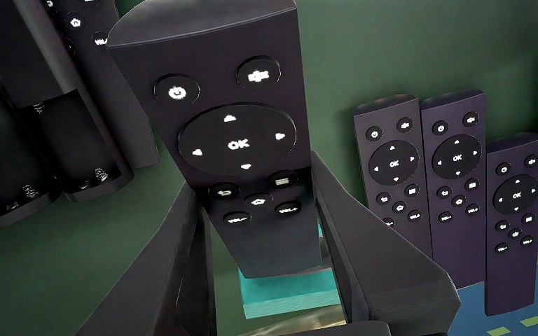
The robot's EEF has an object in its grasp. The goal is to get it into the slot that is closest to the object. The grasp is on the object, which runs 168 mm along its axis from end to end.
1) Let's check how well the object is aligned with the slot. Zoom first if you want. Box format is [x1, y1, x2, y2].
[120, 36, 420, 336]
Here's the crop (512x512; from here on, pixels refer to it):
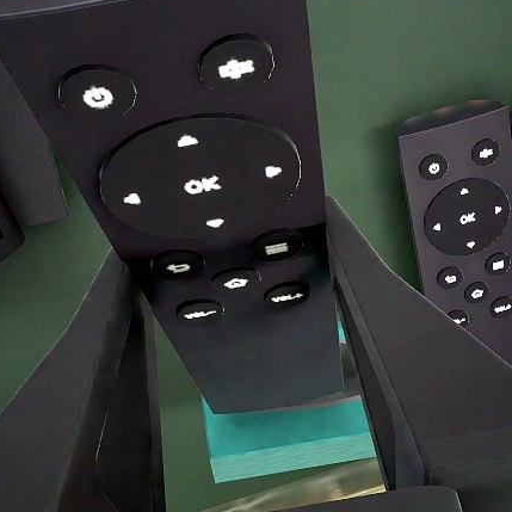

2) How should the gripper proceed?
Tilt the object's rear end 8° right, pivoting on its leading end. Move the object 12.0 mm right and 9.4 mm away from the camera. Then slide it straight in.

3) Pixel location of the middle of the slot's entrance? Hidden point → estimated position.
(313,374)

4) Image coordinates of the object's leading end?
(275,383)

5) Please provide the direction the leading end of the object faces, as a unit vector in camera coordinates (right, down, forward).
[0.14, 0.52, 0.84]

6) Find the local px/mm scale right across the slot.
2.9

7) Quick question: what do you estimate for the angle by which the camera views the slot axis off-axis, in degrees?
18

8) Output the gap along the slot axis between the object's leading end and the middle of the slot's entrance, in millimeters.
12.4

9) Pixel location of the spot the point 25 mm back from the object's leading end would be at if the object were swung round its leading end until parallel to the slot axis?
(277,359)

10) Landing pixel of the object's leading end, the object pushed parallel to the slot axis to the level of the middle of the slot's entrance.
(274,394)

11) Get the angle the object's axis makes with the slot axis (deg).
8
